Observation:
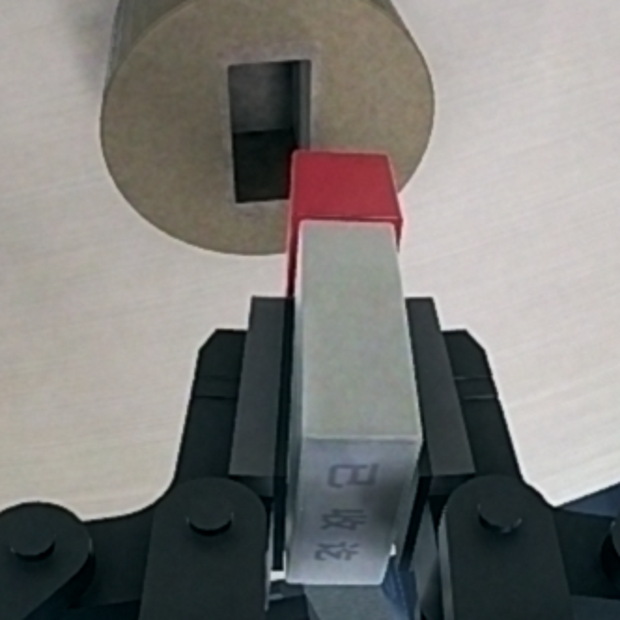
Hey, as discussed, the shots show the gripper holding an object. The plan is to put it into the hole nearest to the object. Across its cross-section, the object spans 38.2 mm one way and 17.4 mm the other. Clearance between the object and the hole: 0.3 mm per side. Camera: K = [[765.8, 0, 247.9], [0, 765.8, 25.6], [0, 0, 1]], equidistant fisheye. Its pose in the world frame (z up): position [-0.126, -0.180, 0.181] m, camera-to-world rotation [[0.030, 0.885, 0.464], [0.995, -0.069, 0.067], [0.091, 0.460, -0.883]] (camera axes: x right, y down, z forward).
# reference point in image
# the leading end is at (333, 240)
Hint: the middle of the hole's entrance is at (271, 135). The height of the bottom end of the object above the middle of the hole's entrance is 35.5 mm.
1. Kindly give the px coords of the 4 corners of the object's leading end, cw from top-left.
(293, 149), (389, 153), (367, 318), (282, 315)
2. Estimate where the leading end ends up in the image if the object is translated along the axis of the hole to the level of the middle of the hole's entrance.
(305, 133)
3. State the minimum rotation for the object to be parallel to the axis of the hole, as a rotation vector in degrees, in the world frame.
[-9, 10, 0]
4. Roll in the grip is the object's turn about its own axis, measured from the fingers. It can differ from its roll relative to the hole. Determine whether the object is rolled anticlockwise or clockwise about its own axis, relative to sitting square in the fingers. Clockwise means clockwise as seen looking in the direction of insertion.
clockwise
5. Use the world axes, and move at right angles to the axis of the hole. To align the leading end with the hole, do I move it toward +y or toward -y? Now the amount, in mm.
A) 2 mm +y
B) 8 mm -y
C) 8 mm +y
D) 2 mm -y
B
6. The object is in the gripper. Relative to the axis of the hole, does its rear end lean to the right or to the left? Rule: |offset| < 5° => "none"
left
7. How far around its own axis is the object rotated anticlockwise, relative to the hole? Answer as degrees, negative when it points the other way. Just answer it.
-3.9
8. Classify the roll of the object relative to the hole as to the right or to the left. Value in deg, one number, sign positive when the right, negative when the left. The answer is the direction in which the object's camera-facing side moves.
3.9
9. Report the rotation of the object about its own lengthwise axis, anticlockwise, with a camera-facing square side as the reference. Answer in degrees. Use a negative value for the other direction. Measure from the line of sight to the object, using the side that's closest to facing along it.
-7.7
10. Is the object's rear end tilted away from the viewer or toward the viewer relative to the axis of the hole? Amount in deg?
toward, 11.7°
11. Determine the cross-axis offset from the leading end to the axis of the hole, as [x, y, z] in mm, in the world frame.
[0.0, -7.8, 0.0]
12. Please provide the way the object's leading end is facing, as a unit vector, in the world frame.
[0.18, 0.15, -0.97]
